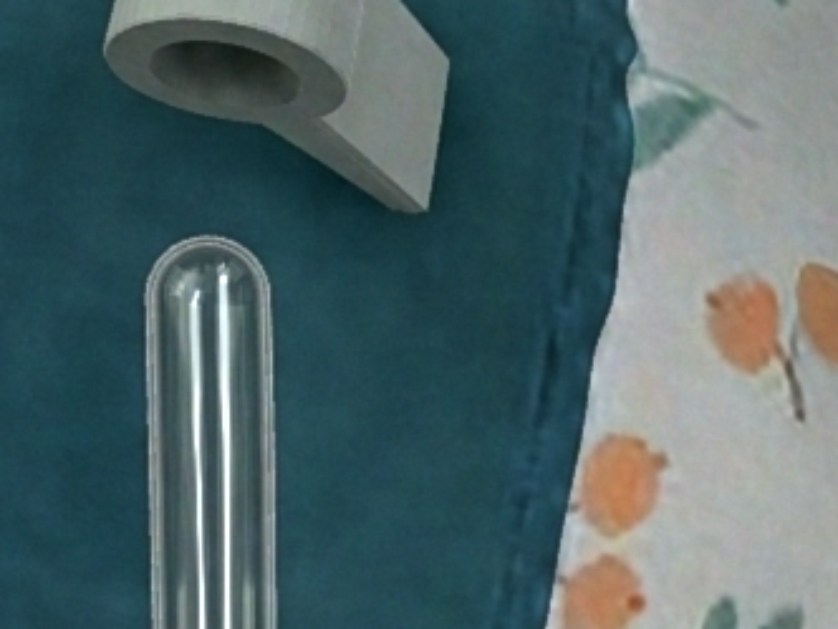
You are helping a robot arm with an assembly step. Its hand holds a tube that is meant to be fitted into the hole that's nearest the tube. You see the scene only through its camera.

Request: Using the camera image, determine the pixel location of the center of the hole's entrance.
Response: (224, 75)
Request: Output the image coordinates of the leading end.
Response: (206, 238)
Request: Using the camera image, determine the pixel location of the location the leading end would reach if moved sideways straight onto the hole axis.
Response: (194, 224)
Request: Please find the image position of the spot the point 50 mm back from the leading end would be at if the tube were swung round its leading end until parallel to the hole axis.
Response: (147, 542)
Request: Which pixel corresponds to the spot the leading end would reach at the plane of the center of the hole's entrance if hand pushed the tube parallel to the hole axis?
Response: (234, 96)
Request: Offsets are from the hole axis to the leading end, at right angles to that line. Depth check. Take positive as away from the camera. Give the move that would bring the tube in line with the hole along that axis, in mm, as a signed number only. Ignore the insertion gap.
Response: -7
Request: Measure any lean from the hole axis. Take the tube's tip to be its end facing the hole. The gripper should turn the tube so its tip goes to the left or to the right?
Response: So the tip goes to the right.
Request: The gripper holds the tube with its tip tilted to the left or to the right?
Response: The tip is tilted to the left.
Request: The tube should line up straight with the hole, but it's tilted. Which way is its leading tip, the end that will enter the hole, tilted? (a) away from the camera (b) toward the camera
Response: a
